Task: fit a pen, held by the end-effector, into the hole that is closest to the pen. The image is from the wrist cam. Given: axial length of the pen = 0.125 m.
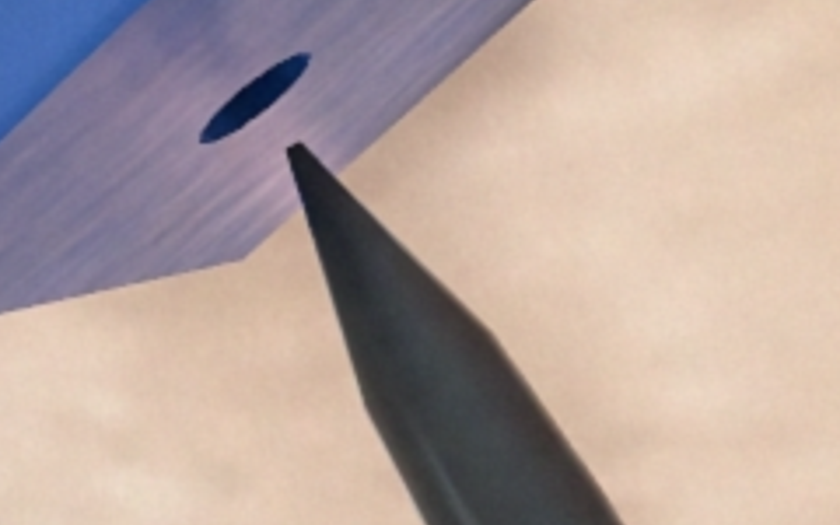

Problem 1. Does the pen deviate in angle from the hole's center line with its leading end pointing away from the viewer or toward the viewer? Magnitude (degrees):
away, 1°
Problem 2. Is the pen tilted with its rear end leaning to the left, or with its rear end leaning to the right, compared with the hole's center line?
left
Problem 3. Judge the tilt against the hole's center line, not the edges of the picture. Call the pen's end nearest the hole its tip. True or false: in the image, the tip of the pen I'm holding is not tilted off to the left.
True
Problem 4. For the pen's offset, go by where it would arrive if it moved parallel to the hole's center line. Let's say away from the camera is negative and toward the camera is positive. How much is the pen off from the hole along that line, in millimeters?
-1.6 mm
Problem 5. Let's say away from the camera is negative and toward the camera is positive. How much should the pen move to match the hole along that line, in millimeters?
+1.6 mm
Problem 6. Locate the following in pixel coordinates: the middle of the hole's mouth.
[255, 98]
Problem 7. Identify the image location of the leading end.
[293, 146]
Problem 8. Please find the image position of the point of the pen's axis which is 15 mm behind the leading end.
[438, 387]
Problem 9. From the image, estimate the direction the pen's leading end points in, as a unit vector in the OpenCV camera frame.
[-0.51, -0.85, 0.16]
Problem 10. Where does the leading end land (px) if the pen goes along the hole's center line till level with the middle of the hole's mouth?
[259, 104]
